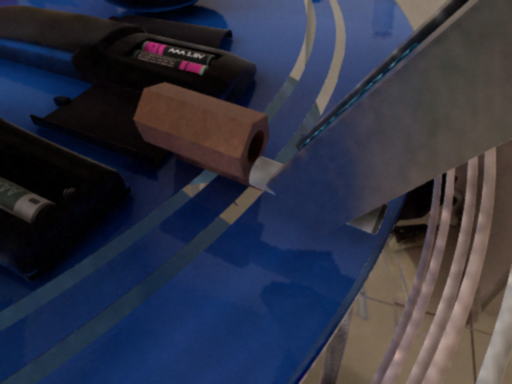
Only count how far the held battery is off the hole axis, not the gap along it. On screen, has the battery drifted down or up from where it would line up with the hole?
Down
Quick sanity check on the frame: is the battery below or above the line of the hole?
Below
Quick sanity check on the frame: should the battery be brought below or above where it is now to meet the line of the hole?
Above
